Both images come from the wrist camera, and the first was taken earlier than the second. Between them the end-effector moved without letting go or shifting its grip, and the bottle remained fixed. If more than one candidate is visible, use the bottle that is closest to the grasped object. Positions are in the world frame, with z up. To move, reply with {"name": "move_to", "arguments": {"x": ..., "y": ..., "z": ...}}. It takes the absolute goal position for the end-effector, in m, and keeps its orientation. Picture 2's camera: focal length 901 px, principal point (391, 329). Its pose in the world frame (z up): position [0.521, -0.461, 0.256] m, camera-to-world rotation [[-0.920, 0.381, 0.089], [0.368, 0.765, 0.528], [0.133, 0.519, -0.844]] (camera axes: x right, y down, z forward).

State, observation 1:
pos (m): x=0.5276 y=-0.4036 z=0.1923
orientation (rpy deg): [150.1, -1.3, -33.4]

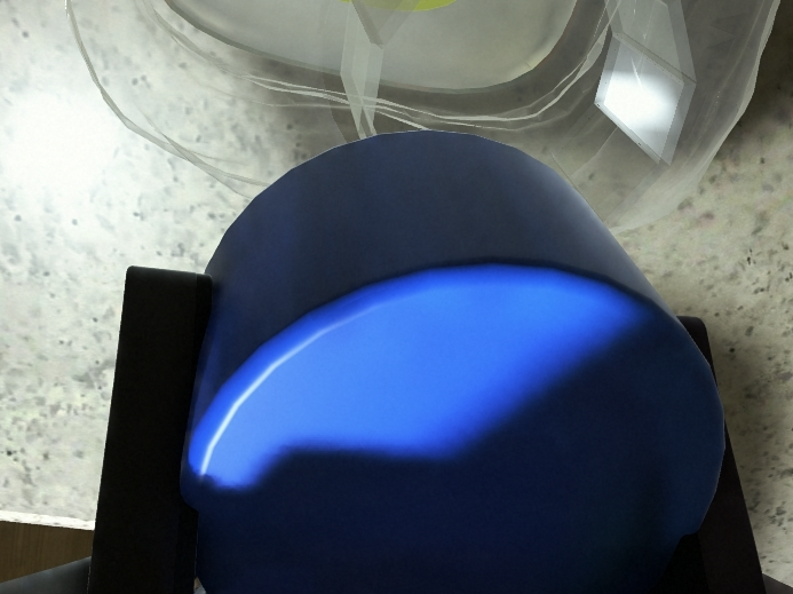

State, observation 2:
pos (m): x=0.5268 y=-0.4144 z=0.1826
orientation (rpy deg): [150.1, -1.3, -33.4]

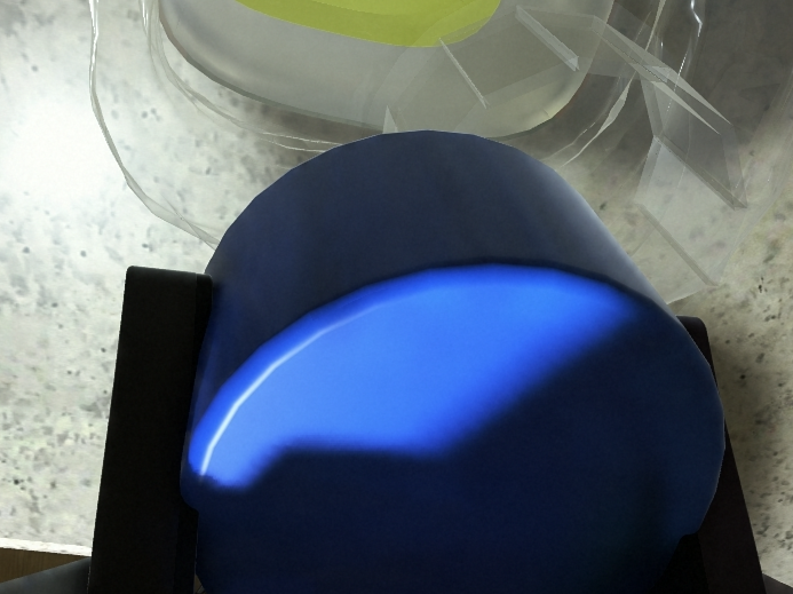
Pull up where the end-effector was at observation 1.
x=0.5276 y=-0.4036 z=0.1923
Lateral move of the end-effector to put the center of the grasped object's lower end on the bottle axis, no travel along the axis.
{"name": "move_to", "arguments": {"x": 0.5074, "y": -0.4137, "z": 0.1826}}
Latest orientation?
[150.1, -1.3, -33.4]
